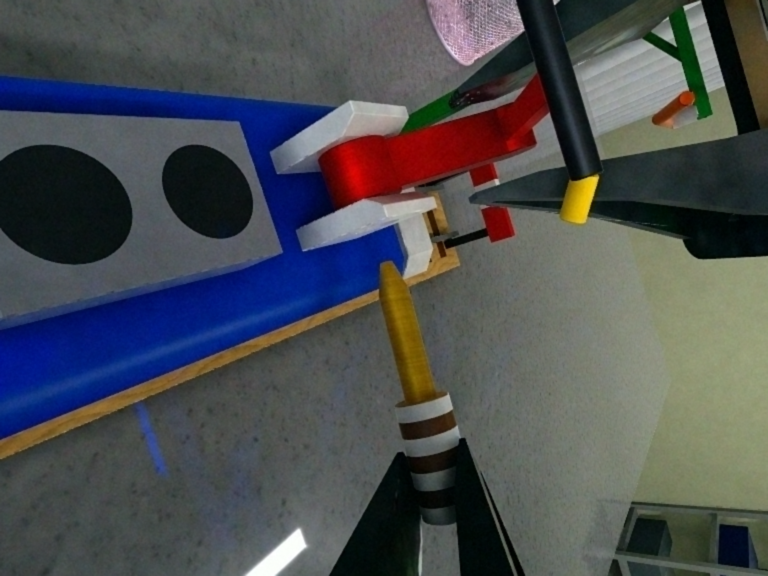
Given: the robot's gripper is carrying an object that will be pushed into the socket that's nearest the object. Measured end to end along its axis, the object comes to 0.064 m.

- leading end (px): (386, 262)
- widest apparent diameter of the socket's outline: 40 px
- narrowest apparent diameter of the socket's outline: 2 px
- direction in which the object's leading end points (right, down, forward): [-0.25, -0.96, 0.12]
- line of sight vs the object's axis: 80.4 degrees
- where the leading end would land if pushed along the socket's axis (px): (375, 227)

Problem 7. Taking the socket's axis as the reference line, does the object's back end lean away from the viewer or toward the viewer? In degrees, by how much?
toward, 10.6 degrees

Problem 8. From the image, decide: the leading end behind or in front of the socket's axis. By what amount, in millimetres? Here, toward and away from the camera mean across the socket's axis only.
Unclear from this view: somewhere between 8.0 mm in front and 9.0 mm behind. I'd look again from closer, or from another side.

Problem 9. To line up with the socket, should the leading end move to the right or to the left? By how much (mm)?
right, 0.6 mm
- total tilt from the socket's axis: 10.9 degrees
